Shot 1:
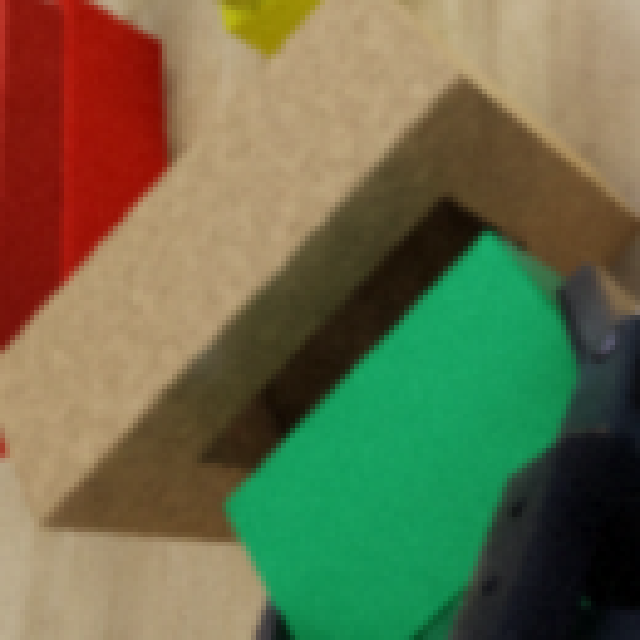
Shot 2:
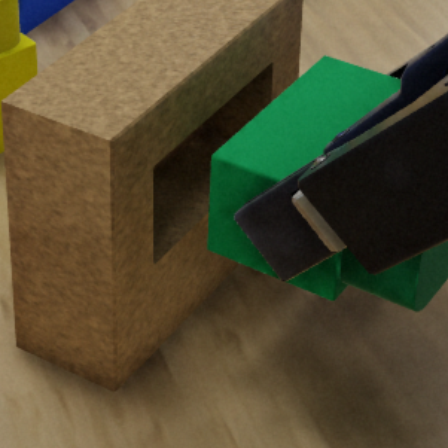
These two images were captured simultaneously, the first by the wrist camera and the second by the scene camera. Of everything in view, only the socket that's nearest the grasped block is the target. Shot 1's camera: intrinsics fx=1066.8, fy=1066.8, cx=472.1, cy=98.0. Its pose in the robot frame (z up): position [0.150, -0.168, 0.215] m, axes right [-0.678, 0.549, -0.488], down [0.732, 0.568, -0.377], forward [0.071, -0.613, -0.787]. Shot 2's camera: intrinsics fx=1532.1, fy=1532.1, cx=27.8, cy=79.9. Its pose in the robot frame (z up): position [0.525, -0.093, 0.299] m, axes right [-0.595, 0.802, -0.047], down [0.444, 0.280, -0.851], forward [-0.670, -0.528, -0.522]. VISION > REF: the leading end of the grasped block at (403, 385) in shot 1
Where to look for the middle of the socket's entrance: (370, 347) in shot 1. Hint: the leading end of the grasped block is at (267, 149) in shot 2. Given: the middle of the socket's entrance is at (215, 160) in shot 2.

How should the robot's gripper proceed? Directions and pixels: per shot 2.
Shift the grasped block 7.8 mm toward the bottom of the picture and 1.5 mm to the far side. Then slide it straight in.
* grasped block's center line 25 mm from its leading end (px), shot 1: (483, 501)
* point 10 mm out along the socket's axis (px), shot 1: (397, 387)
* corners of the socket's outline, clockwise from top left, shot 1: (443, 194), (528, 246), (307, 479), (194, 460)
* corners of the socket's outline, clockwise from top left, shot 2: (153, 166), (273, 61), (268, 154), (153, 265)
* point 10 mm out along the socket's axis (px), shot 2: (245, 171)
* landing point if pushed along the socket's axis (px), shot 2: (222, 133)
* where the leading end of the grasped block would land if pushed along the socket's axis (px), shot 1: (361, 326)
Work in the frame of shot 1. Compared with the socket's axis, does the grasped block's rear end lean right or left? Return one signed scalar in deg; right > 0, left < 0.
0
